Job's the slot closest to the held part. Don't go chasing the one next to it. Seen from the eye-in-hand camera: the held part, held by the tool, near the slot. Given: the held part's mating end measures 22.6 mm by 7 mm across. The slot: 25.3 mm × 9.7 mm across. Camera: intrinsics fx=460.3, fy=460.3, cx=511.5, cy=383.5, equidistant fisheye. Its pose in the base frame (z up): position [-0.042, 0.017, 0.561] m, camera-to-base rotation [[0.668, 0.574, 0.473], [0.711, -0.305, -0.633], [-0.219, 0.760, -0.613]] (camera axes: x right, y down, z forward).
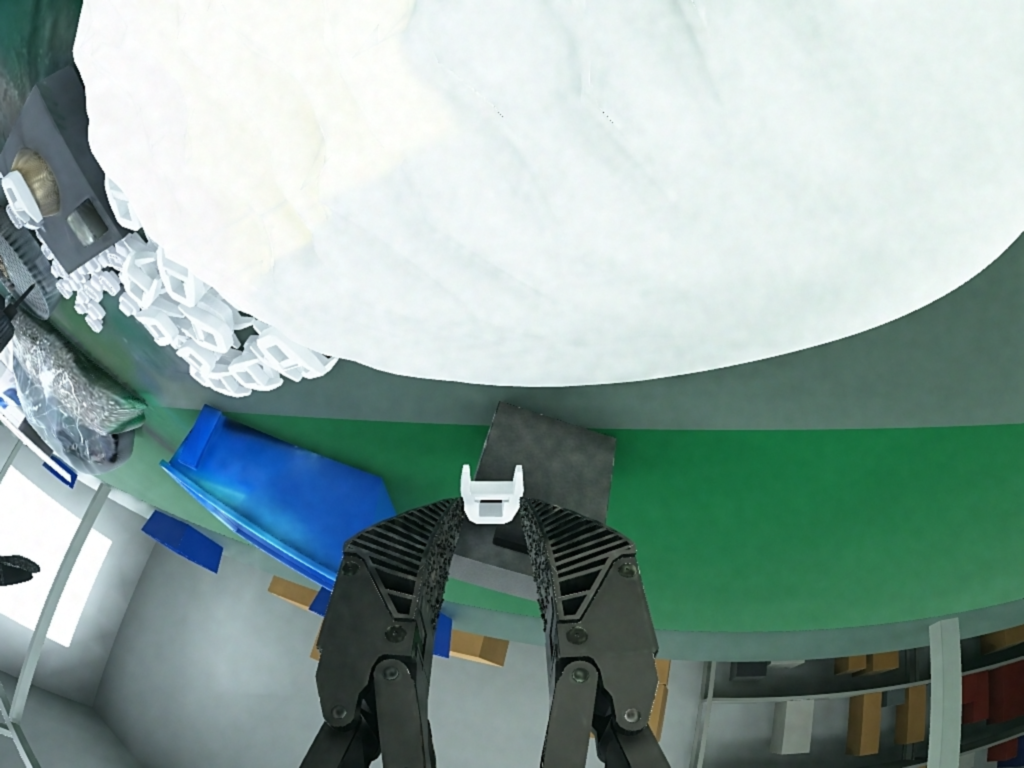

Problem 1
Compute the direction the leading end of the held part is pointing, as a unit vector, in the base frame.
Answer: [0.70, -0.69, 0.20]
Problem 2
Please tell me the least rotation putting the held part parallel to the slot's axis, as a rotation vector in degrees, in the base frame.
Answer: [10, 6, -11]
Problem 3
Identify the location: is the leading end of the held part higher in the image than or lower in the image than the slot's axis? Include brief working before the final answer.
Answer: Leading end at (490, 517), slot at (524, 541)
Gap along the axis ≈ 1.8 mm
Pushed straight in, it lands at (489, 518)
Its miss has a component of 20.7 px up in the image
Scale that way ≈ 2.31 px/mm
Offset = 20.7 / 2.31 = 9.0 mm
=> Higher
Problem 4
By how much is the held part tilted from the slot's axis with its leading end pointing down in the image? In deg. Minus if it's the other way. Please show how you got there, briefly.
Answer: Leading end at (490, 517)
20 mm back along its center line: (491, 488)
If it were straight, that would be at (499, 499)
The difference has a component of 11.8 px up in the image
At about 2.5 px/mm, that's 11.8 / 2.5 = 4.7 mm
Its tail end leans asin(4.7 / 20) = 14° that way, so its leading end points down in the image
=> 14
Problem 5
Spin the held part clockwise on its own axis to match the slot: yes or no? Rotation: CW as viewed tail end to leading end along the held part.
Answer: Yes
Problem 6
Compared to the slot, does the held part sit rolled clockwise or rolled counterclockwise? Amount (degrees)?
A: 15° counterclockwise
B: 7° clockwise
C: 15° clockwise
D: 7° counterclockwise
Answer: A
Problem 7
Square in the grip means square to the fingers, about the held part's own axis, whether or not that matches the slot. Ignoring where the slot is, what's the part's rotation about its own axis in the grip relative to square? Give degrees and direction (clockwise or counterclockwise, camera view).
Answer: 2° counterclockwise
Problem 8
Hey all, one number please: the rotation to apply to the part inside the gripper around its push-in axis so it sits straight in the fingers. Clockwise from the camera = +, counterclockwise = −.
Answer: 2°
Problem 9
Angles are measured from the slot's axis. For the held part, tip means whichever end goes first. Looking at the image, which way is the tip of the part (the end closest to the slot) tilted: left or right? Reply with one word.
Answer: right
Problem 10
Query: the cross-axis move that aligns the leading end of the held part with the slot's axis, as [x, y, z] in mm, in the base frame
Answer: [13.4, 9.1, 5.4]
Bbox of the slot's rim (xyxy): [491, 522, 556, 560]
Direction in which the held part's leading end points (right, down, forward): [-0.07, 0.76, 0.64]
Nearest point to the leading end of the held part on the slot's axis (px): (525, 540)
